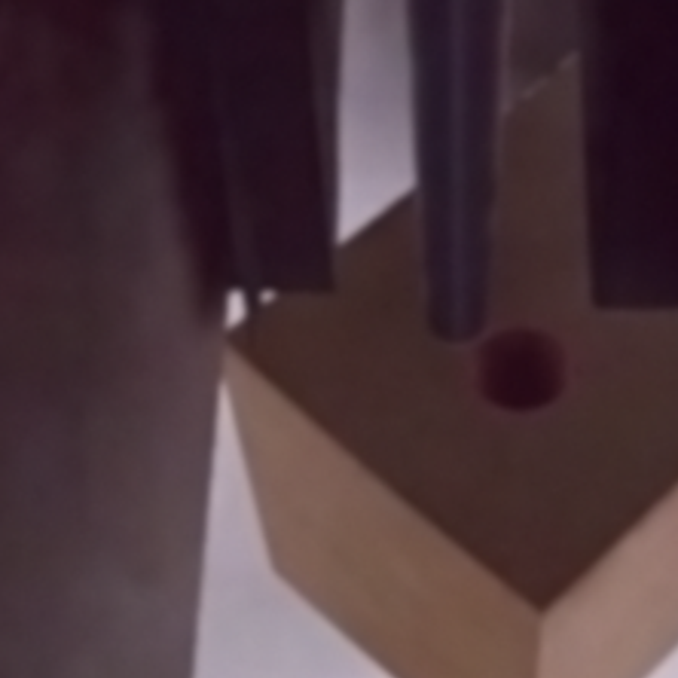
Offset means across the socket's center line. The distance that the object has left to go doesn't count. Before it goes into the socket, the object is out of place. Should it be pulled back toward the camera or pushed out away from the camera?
Pushed out
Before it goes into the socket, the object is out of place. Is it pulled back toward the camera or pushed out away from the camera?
Pulled back
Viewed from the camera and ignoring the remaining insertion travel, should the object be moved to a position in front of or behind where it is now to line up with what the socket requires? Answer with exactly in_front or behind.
behind
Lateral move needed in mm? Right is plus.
4.4 mm
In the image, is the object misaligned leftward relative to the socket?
Yes
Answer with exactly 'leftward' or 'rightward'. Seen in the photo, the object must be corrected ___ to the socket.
rightward
